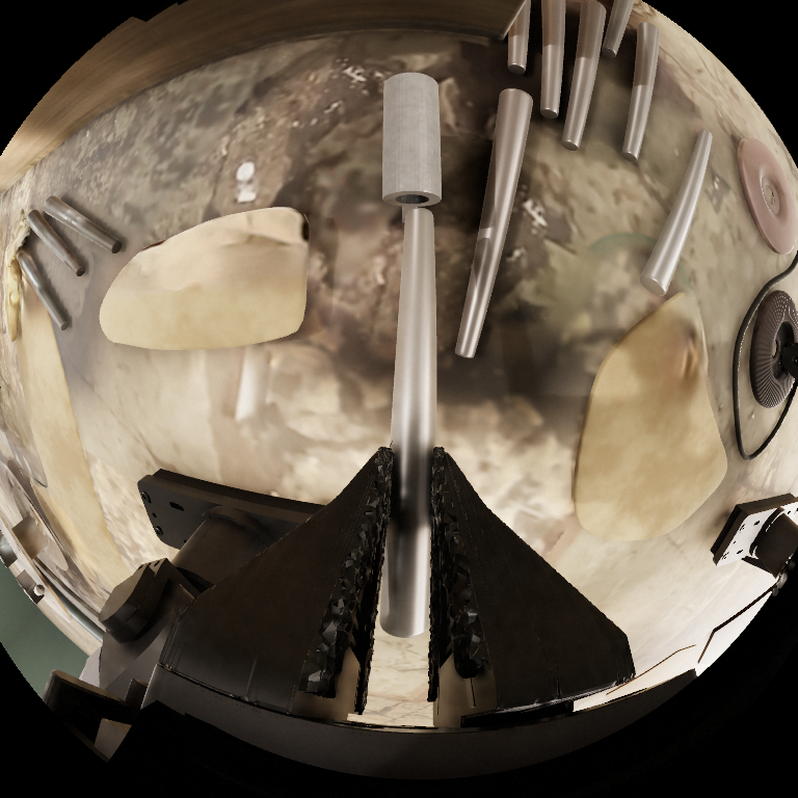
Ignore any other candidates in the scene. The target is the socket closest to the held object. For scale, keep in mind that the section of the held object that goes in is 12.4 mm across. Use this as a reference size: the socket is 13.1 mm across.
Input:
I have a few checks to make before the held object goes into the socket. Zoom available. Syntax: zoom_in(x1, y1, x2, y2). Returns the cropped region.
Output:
zoom_in(310, 130, 470, 290)
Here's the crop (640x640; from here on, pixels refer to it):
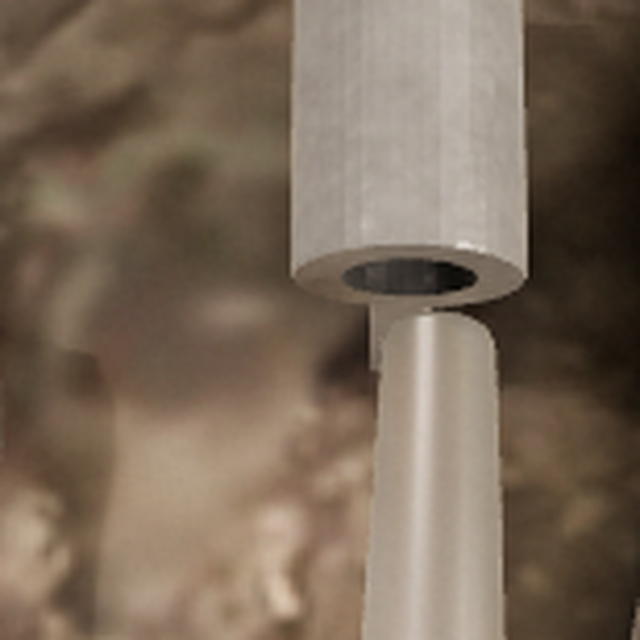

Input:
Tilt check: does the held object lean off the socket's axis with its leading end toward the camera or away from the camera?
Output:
Away

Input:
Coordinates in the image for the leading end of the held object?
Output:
[439, 338]

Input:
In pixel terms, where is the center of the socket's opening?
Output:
[409, 278]

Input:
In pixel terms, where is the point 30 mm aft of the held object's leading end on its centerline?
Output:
[433, 619]

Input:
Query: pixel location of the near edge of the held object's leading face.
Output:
[440, 306]

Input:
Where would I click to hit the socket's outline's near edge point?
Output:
[408, 258]

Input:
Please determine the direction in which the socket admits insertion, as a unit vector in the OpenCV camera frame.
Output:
[0.00, -0.95, -0.32]

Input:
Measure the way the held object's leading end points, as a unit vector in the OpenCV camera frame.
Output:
[0.04, -1.00, 0.05]

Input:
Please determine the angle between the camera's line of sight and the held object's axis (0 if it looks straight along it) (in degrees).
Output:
54 deg

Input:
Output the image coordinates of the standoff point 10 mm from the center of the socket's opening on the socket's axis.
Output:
[409, 374]

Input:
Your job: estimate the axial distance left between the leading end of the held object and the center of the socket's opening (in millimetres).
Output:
6.8 mm

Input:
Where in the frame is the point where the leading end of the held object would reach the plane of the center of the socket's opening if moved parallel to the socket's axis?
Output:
[438, 272]

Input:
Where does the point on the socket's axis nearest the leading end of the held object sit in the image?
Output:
[409, 343]
